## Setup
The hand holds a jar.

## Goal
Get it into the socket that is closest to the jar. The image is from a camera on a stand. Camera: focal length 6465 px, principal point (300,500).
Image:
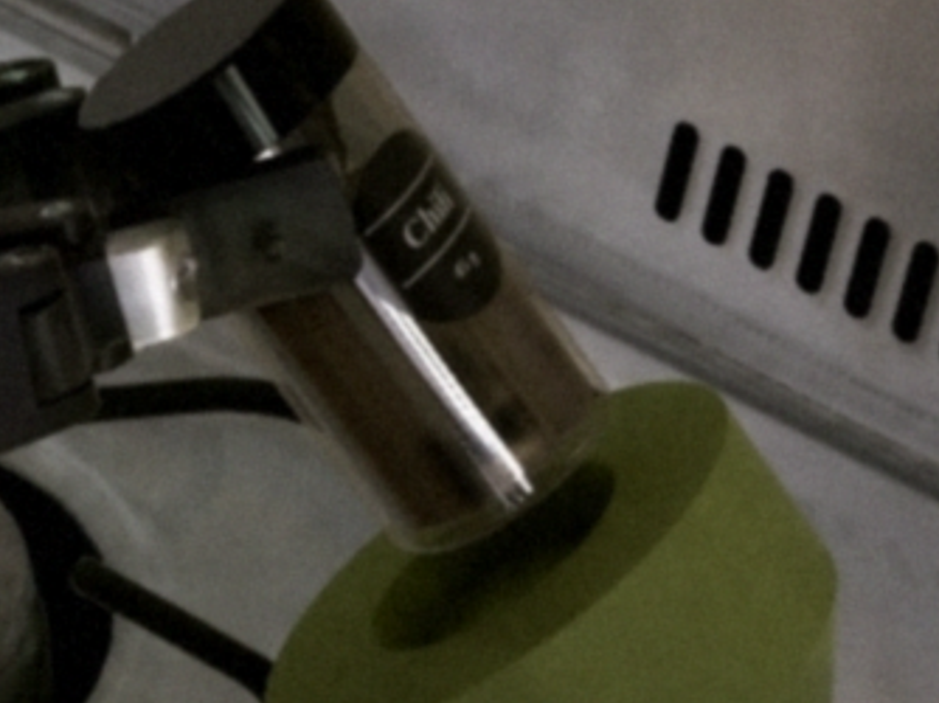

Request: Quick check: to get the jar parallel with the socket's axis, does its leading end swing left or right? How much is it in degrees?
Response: left, 0.4°
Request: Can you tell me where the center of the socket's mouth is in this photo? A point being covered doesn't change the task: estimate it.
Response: (491,555)
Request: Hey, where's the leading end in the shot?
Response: (506,474)
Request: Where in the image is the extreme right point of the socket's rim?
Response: (611,468)
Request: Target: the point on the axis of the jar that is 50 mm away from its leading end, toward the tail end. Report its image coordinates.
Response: (335,239)
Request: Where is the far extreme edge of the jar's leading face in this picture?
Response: (481,439)
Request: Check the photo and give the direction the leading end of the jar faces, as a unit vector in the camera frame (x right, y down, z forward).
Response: [0.57, 0.76, 0.32]
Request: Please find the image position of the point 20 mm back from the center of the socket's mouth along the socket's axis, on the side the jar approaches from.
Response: (424,462)
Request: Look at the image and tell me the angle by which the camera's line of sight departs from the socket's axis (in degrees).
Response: 70.1°
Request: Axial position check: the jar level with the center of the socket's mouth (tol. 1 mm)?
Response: no
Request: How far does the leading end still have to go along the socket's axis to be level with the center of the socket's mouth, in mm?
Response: 11 mm
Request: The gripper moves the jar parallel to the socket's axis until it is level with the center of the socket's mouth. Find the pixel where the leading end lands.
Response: (542,522)
